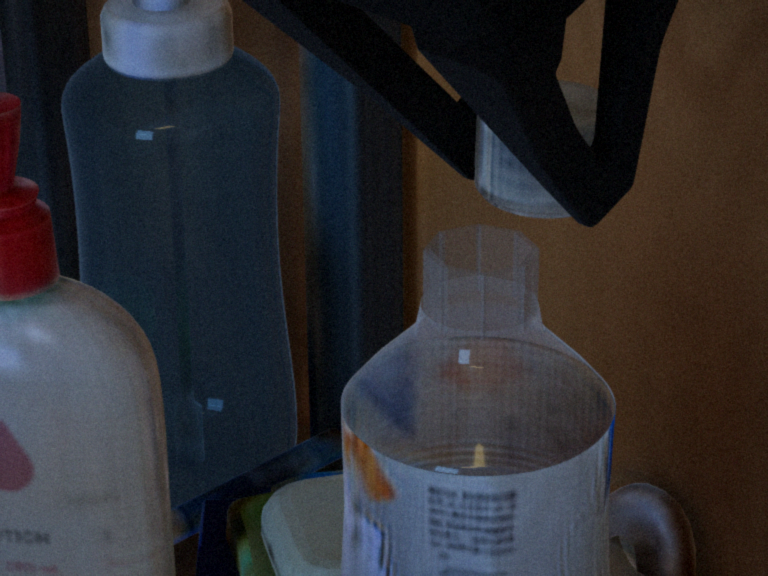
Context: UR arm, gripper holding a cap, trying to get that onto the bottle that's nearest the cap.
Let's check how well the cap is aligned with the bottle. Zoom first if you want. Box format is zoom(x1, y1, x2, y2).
zoom(310, 30, 700, 420)
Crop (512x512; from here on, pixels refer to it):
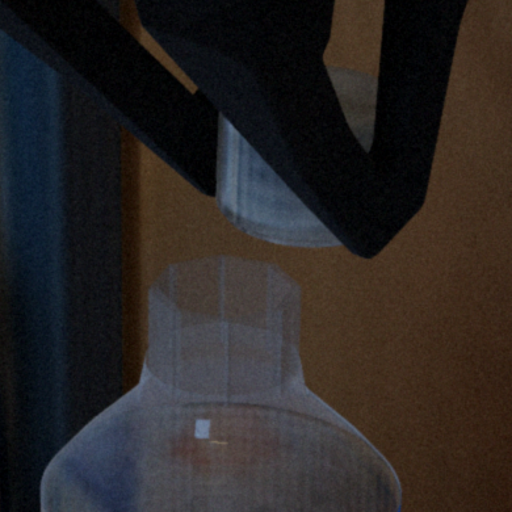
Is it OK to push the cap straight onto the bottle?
No. Shift the cap 13 mm to the left and 3 mm further from the camera. Then push it straight on.
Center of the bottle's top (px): [225, 287]
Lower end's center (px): [310, 212]
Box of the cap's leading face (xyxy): [223, 175, 398, 250]
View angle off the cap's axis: 65 deg
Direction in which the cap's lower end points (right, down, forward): [0.01, 0.88, 0.47]
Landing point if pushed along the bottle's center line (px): [307, 298]
